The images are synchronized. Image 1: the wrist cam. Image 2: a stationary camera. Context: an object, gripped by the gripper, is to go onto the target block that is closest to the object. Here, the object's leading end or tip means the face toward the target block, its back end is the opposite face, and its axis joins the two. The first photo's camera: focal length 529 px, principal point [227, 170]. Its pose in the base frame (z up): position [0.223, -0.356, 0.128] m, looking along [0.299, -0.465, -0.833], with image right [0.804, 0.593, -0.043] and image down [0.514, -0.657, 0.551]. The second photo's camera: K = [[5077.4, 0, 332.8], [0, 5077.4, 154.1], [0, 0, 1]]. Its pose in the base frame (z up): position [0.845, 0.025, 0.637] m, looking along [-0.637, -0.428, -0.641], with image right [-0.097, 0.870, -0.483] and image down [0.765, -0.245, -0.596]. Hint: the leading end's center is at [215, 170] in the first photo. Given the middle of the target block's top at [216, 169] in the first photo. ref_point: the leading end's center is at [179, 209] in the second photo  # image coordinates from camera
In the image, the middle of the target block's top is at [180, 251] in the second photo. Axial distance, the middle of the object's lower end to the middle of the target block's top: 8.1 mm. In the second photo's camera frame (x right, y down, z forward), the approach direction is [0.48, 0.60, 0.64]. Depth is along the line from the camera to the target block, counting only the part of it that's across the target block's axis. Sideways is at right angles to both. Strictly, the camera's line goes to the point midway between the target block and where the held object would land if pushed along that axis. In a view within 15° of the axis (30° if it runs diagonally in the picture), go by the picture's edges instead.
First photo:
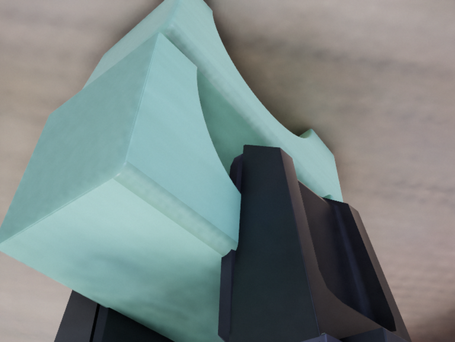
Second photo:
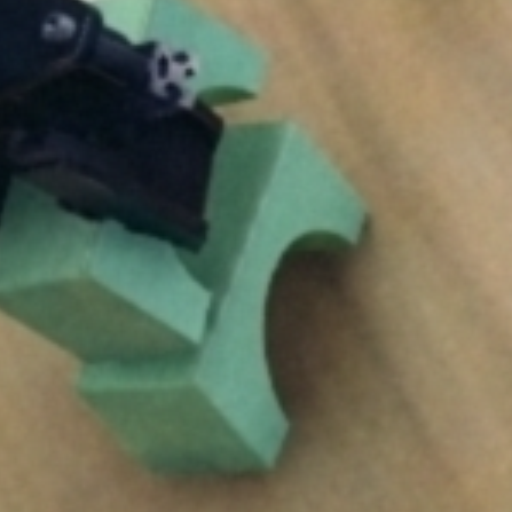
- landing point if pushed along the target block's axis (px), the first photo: [218, 149]
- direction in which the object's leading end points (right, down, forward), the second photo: [0.67, 0.43, 0.61]
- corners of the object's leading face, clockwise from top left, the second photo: [159, 78], [270, 52], [200, 346], [88, 366]

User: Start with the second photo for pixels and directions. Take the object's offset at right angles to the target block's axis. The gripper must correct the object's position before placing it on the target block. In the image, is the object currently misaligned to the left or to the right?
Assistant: To the right

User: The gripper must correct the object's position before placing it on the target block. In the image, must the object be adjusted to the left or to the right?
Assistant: To the left
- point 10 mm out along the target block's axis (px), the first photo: [213, 195]
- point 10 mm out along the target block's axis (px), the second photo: [153, 219]
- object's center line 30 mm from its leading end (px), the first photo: [199, 304]

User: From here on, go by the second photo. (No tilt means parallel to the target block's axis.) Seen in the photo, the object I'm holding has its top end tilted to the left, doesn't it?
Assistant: Yes
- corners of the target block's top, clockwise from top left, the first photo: [68, 109], [168, 21], [349, 222], [251, 277]
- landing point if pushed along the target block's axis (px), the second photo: [201, 234]

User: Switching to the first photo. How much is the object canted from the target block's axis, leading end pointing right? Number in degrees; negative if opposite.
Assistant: 0
